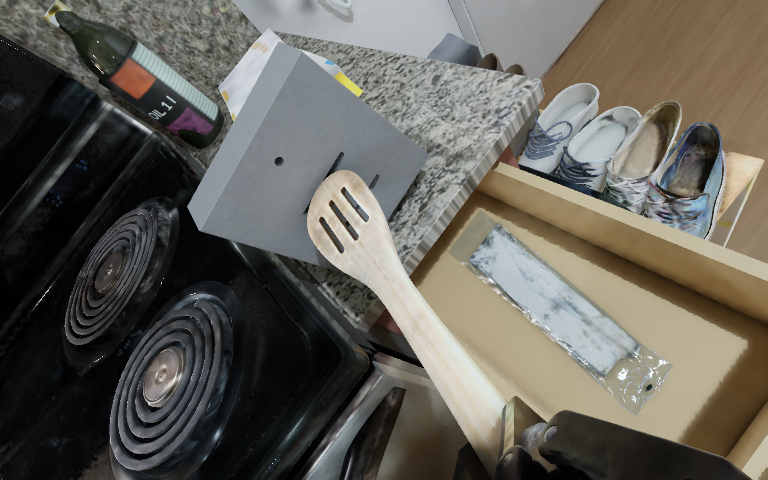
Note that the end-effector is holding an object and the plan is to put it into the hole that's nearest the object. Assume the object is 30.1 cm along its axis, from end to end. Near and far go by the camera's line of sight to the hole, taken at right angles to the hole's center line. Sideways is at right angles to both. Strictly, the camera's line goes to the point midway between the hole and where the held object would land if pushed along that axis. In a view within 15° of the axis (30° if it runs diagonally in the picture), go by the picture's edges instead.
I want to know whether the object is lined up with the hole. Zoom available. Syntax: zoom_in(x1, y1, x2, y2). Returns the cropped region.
zoom_in(200, 120, 540, 460)
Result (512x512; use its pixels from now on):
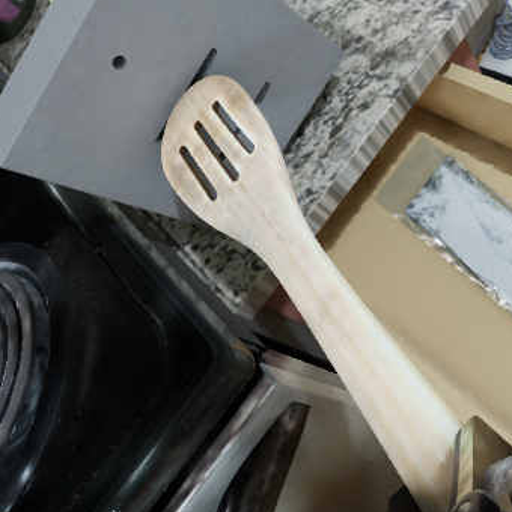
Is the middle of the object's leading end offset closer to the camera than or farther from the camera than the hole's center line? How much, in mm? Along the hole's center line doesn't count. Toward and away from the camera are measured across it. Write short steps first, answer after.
Leading end at (181, 100), hole at (187, 97)
Gap along the axis ≈ 3.0 mm
Pushed straight in, it lands at (179, 98)
Its miss has a component of 6.3 px closer to the camera
Scale that way ≈ 1.59 px/mm
Offset = 6.3 / 1.59 = 4.0 mm
Final answer: closer, 4.0 mm
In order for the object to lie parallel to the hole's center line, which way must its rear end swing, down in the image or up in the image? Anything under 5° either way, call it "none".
up
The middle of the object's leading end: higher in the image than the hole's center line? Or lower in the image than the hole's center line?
lower
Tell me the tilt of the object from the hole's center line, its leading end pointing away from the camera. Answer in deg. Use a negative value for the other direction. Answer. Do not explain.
+1
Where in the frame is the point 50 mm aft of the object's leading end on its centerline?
(219, 154)
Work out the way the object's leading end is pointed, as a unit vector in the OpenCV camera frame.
[-0.45, -0.59, 0.67]
